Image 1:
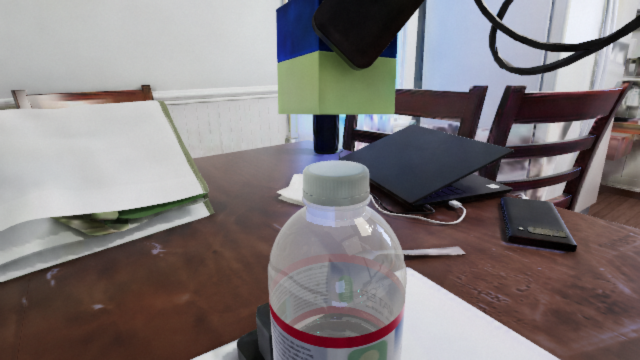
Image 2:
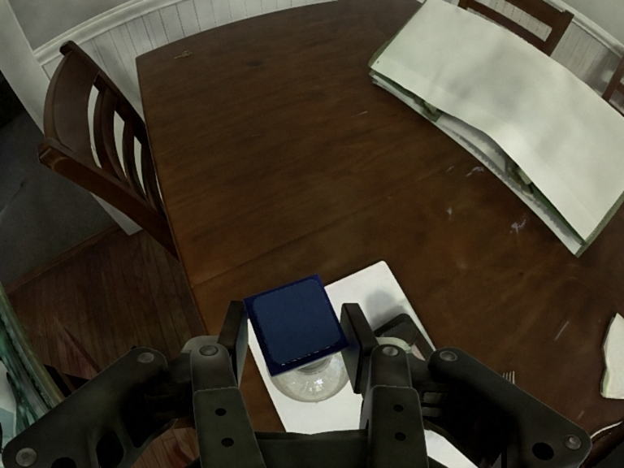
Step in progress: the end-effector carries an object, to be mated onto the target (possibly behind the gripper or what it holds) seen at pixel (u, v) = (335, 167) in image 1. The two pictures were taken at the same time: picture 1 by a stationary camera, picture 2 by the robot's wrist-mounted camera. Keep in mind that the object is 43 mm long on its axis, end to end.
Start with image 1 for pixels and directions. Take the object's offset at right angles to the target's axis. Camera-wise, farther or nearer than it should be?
Nearer

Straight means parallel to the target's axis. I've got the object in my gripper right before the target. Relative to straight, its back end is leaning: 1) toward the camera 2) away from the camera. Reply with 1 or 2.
2

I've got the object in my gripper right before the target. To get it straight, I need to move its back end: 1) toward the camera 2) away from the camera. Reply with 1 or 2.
1

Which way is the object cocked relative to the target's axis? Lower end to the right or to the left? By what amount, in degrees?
1° left

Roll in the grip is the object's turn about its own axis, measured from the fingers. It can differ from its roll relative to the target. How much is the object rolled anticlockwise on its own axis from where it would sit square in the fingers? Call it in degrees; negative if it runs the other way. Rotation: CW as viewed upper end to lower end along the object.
21

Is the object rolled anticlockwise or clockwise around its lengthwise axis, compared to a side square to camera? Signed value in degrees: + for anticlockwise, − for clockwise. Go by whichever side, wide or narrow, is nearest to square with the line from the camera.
32
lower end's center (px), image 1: (333, 114)
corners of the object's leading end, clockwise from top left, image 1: (277, 114), (345, 114), (395, 114), (318, 114)
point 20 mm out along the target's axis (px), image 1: (335, 119)
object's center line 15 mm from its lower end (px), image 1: (334, 72)
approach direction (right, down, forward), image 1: [0.02, 0.95, 0.31]
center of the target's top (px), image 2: (307, 348)
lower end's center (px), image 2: (291, 337)
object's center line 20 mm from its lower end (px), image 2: (293, 330)
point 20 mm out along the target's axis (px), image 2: (306, 342)
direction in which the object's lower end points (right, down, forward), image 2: [-0.10, 0.45, 0.88]
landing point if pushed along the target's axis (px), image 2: (294, 345)
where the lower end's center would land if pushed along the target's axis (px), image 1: (334, 173)

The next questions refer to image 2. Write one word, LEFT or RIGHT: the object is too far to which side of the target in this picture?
LEFT

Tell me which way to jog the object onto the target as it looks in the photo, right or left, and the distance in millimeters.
Right, 7 millimeters
